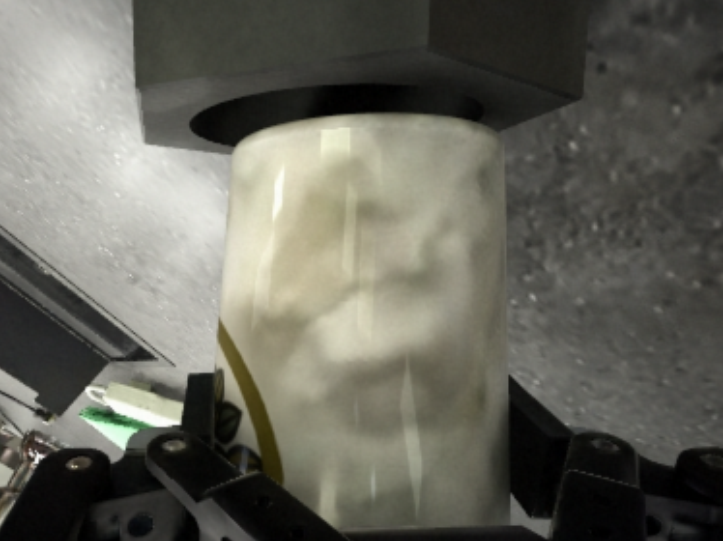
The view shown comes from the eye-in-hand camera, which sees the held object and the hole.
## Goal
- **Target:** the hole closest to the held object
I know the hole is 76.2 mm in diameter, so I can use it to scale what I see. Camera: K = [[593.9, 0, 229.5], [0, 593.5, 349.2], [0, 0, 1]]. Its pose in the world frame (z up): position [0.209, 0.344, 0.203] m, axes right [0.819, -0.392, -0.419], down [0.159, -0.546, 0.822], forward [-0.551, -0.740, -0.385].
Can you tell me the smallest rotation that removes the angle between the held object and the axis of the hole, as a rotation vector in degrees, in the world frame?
[1, 0, 0]
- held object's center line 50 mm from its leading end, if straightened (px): (357, 340)

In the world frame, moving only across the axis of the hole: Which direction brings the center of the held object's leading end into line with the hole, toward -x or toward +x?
-x
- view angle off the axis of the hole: 77.9°
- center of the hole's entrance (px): (330, 125)

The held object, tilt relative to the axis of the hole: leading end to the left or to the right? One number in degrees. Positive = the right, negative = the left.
+0.7

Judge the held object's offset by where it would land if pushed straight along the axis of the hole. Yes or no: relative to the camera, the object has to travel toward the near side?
No

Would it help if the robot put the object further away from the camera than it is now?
Yes
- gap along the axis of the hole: 7 mm
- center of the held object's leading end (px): (362, 144)
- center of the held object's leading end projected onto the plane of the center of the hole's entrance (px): (362, 115)
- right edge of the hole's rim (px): (480, 118)

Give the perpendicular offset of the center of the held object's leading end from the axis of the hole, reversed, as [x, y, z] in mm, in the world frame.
[-11.5, -5.2, -3.2]

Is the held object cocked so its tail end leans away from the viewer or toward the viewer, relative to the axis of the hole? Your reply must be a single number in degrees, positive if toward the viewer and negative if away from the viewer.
+1.2

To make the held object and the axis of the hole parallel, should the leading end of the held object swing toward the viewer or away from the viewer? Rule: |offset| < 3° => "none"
none
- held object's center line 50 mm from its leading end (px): (355, 341)

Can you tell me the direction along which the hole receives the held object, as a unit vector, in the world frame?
[-0.08, 0.65, -0.75]
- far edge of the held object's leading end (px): (358, 166)
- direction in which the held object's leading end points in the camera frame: [0.01, -0.99, -0.13]
